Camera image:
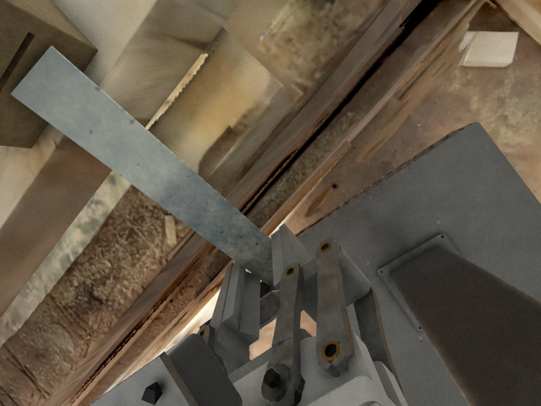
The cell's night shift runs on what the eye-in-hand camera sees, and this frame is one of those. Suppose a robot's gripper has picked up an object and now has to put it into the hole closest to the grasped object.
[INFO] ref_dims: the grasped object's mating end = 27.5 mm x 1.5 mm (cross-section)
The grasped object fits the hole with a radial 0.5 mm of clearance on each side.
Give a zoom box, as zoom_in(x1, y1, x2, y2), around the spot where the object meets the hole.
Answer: zoom_in(0, 0, 240, 240)
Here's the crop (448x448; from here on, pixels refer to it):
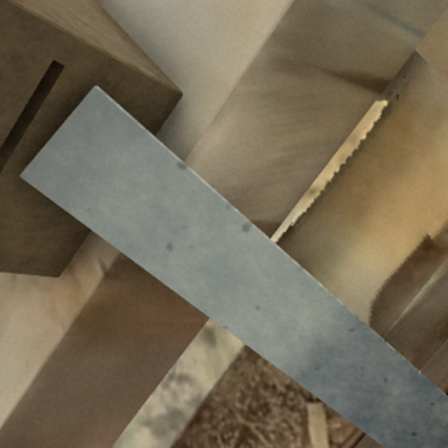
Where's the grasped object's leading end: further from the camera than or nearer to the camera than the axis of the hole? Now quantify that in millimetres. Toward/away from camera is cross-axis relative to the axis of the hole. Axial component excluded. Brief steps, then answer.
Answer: Leading end at (57, 131), hole at (25, 118)
Gap along the axis ≈ 3.1 mm
Pushed straight in, it lands at (49, 122)
Its miss has a component of 14.1 px further from the camera
Scale that way ≈ 4.74 px/mm
Offset = 14.1 / 4.74 = 3.0 mm
So: 3.0 mm further
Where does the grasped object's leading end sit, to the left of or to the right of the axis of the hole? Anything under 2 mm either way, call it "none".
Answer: right
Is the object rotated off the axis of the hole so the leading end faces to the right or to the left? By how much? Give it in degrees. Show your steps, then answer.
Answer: Leading end at (57, 131)
50 mm back along its center line: (254, 291)
If it were straight, that would be at (201, 294)
The difference has a component of 47.7 px to the right
At about 4.42 px/mm, that's 47.7 / 4.42 = 10.8 mm
Its rear end leans asin(10.8 / 50) = 12° that way, so its leading end points to the left
So: 12 degrees left
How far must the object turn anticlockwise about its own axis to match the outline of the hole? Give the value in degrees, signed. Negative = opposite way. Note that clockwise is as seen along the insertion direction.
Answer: 0
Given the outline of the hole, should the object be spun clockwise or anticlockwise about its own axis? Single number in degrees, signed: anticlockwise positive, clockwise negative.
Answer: 0
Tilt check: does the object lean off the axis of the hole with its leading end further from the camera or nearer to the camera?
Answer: nearer
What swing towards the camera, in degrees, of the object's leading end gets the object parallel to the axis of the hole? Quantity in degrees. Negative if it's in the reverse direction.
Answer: -34
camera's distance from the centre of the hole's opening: 15.9 cm
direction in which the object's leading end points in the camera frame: [-0.62, -0.61, -0.50]
